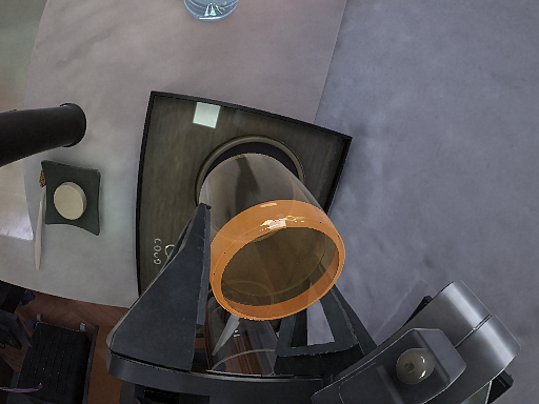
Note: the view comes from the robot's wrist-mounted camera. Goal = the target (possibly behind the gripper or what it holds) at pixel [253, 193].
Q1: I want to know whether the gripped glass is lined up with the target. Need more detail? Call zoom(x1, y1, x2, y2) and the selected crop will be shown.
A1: zoom(120, 90, 340, 310)
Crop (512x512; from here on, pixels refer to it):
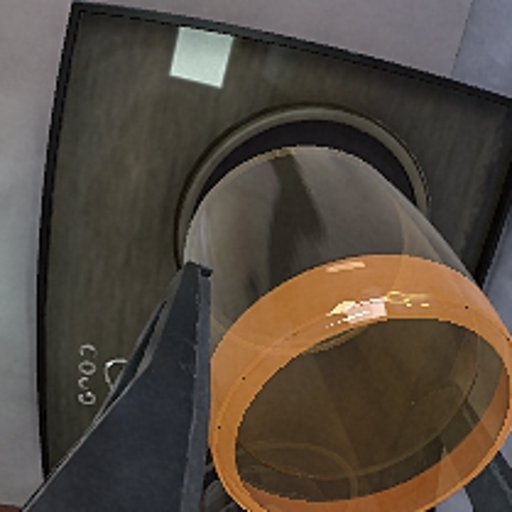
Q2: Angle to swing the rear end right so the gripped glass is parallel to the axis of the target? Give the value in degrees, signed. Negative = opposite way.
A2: 3
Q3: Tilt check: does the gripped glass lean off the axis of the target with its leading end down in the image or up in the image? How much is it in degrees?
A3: 1 deg up
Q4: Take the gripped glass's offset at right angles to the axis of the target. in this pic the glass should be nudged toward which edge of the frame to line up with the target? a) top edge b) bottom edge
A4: b
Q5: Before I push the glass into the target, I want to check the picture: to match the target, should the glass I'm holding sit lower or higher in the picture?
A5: lower
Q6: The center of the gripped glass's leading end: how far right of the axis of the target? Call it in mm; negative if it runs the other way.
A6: -8
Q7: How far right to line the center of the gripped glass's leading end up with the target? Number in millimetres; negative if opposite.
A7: 8
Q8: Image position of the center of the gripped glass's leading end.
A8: (300, 258)
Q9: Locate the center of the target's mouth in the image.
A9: (309, 238)
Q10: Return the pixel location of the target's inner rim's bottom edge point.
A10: (313, 340)
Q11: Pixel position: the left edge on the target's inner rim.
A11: (187, 254)
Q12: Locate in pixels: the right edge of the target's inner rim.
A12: (420, 225)
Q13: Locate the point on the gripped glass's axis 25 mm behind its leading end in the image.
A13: (317, 297)
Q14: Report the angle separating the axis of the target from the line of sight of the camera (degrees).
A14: 27
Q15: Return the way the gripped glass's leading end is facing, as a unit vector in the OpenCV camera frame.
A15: [-0.26, -0.43, 0.86]
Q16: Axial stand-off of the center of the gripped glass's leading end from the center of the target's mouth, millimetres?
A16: 19 mm
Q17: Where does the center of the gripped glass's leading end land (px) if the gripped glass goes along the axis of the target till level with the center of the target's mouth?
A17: (287, 236)
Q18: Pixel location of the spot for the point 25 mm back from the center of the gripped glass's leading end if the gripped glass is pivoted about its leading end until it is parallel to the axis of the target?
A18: (322, 295)
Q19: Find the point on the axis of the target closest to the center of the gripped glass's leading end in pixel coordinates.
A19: (324, 261)
